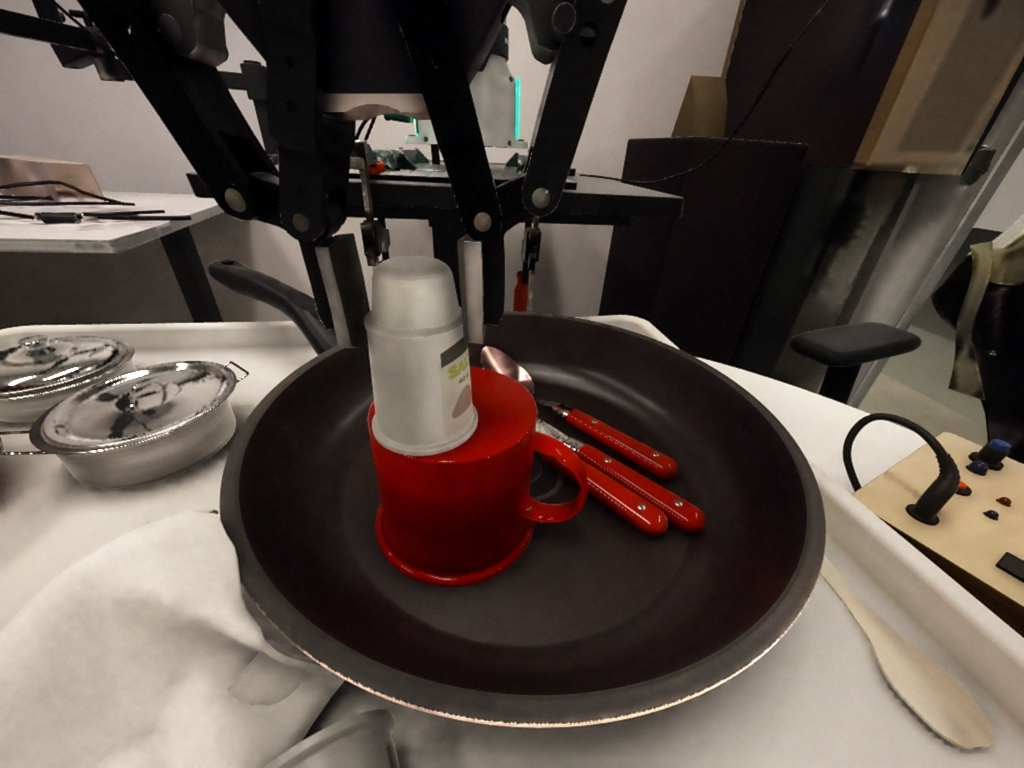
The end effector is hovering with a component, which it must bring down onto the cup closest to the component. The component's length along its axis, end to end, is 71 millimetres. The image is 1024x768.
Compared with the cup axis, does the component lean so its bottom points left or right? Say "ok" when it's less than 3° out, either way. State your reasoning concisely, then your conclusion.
Bottom at (426, 421)
50 mm back along its center line: (417, 318)
If it were straight, that would be at (417, 318)
The difference has a component of 0.5 px left
At about 2.65 px/mm, that's 0.5 / 2.65 = 0.2 mm
Its upper end leans asin(0.2 / 50) = 0° that way
Answer: ok

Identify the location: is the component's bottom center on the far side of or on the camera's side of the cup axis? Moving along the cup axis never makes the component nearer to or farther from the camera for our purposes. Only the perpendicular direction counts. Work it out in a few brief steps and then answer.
Bottom at (426, 421), cup at (454, 405)
Gap along the axis ≈ 0.4 mm
Pushed straight on, it lands at (426, 422)
Its miss has a component of 14.8 px towards the camera
Scale that way ≈ 1.24 px/mm
Offset = 14.8 / 1.24 = 11.9 mm
Answer: camera's side

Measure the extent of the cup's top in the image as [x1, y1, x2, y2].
[367, 365, 537, 463]

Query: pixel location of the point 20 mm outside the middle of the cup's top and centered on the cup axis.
(453, 369)

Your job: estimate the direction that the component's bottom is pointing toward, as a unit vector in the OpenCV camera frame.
[-0.04, 0.85, 0.53]

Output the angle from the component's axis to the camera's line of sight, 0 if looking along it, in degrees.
53°

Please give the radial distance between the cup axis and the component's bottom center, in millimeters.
18.1 mm
